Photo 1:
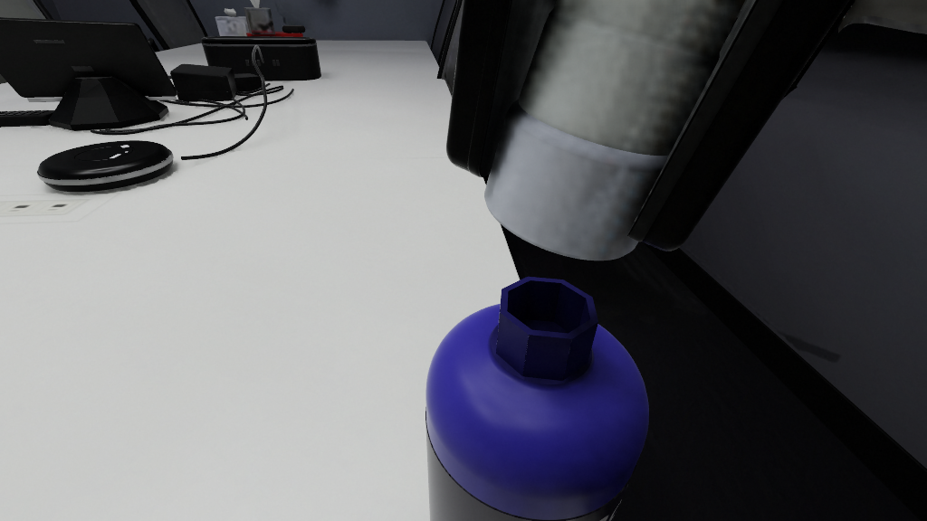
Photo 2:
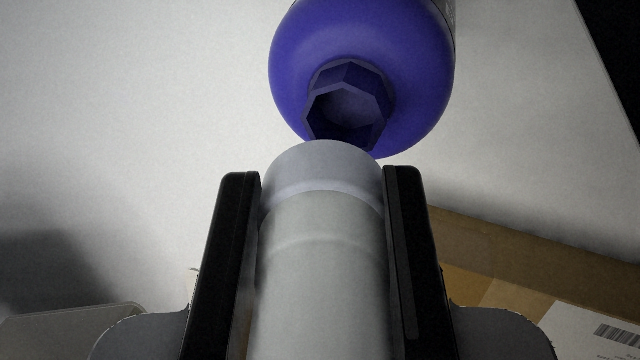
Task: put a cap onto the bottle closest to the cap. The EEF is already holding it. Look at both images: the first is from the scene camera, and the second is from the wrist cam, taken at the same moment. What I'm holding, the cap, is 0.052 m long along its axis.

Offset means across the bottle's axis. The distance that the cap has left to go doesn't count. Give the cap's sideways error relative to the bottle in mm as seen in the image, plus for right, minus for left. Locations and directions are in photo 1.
-0.7 mm
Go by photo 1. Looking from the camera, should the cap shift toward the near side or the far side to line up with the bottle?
Far side
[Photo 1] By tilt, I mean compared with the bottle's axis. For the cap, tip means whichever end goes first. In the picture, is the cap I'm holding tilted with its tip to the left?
Yes
